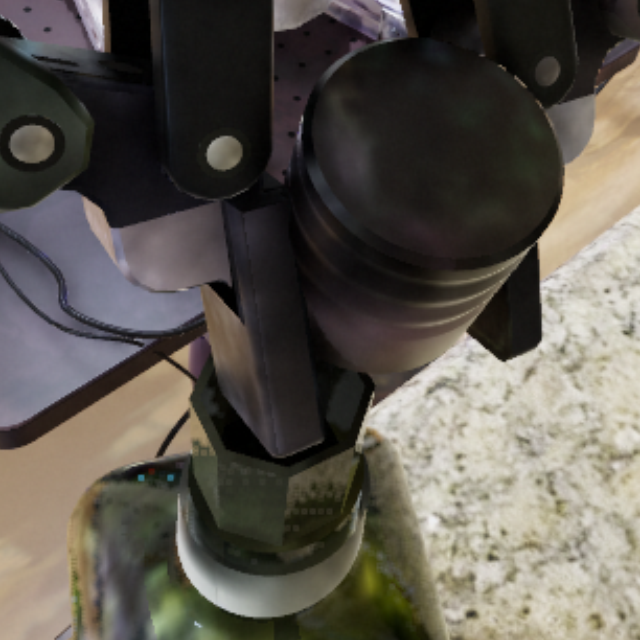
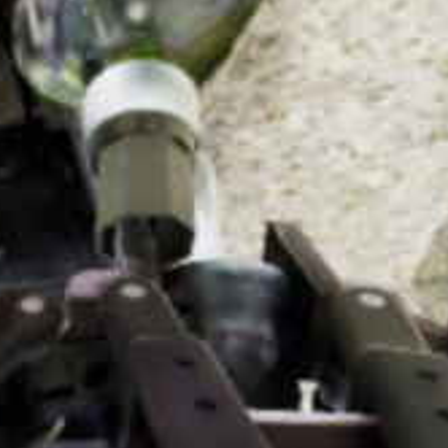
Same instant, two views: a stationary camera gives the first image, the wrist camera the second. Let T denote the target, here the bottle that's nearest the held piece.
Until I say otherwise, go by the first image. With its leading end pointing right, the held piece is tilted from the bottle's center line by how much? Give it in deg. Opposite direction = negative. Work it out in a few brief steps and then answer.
Leading end at [374, 268]
30 mm back along its center line: [430, 161]
If it were straight, that would be at [401, 124]
The difference has a component of 32.5 px right
At about 8.58 px/mm, that's 32.5 / 8.58 = 3.8 mm
Its rear end leans asin(3.8 / 30) = 7° that way, so its leading end points left
=> -7
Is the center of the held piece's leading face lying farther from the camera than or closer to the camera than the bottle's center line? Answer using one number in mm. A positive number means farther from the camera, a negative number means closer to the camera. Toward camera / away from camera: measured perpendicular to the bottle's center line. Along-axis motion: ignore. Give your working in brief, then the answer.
The first image: leading end at [374, 268], bottle at [284, 392]
The second image: leading end at [215, 285], bottle at [144, 243]
Let g be the gap along the axis, d the offset away from the first image's camera, and s the offset to the right in the first image
s ≈ 10.0 mm
In the first image it looks 17.4 mm out along the axis: 0.47 g + 0.88 d - 0.06 s = 17.4
In the second image it looks 9.8 mm out along the axis: 0.81 g - 0.46 d + 0.37 s = 9.8
Solving: g = 14.7 mm, d = 12.6 mm
=> 12.6
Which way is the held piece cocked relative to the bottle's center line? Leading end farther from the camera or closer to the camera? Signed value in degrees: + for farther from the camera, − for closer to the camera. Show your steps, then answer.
Leading end at [374, 268]
30 mm back along its center line: [430, 161]
If it were straight, that would be at [401, 124]
The difference has a component of 29.4 px closer to the camera
At about 6.29 px/mm, that's 29.4 / 6.29 = 4.7 mm
Its rear end leans asin(4.7 / 30) = 9° that way, so its leading end points farther from the camera
=> 9
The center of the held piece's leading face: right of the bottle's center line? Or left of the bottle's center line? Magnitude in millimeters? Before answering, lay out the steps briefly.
Leading end at [374, 268], bottle at [284, 392]
Gap along the axis ≈ 14.8 mm
Pushed straight on, it lands at [363, 324]
Its miss has a component of 69.3 px right
Scale that way ≈ 6.92 px/mm
Offset = 69.3 / 6.92 = 10.0 mm
=> 10.0 mm right
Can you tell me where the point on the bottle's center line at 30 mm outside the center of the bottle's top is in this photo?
[294, 272]
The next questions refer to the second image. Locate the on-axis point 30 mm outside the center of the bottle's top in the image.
[146, 353]
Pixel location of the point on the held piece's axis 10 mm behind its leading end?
[218, 328]
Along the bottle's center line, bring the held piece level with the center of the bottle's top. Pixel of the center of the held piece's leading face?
[210, 233]
